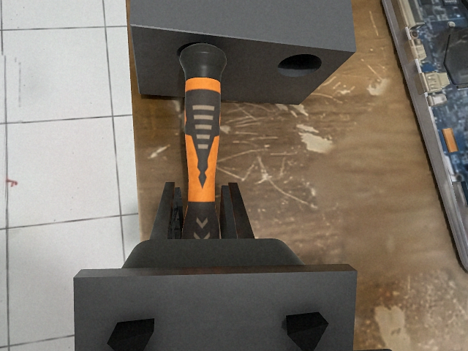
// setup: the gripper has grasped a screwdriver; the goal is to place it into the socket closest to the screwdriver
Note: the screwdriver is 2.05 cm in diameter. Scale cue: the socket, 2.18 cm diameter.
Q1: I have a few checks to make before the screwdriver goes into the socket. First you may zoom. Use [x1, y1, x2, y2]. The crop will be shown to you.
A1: [110, 0, 370, 260]
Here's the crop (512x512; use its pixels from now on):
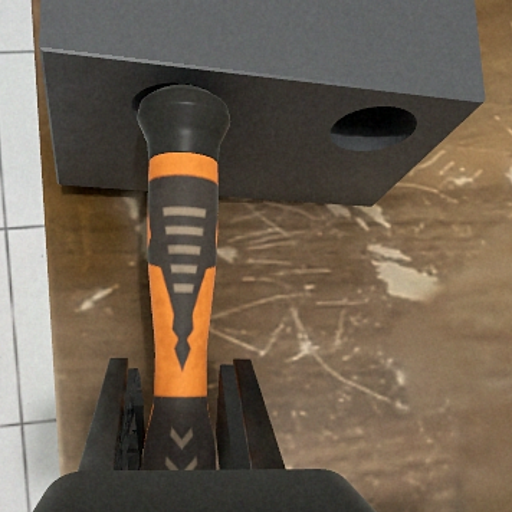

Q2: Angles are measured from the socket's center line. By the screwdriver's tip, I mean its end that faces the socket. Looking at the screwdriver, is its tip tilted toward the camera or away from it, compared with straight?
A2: toward

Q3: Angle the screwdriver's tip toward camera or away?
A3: away

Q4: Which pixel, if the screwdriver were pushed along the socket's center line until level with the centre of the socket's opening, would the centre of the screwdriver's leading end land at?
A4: (184, 87)

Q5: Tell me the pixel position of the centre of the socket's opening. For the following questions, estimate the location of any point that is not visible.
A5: (177, 110)

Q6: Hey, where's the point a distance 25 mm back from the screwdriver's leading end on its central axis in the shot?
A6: (183, 202)

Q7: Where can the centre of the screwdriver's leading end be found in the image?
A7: (184, 91)

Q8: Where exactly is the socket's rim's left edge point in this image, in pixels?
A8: (130, 109)

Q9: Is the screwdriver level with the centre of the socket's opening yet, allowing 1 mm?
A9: yes

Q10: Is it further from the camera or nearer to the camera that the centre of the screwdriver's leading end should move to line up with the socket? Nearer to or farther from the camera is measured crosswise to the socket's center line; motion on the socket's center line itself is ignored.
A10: further

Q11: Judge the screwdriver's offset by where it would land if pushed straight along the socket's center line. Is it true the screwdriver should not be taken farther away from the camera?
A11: No

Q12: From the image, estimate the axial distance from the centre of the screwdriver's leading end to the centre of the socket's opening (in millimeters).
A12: 0.8

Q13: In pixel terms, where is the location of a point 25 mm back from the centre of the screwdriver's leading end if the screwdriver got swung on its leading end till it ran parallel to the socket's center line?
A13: (185, 197)

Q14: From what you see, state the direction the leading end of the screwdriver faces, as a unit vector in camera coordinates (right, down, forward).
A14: [0.01, -1.00, 0.03]

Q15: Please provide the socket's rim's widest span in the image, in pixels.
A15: 93

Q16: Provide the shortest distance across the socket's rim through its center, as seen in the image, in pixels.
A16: 51

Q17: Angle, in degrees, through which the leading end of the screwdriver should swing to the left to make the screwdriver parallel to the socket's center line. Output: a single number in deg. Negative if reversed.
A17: 1.4

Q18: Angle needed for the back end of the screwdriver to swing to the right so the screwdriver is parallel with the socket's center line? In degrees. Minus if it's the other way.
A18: 1.4
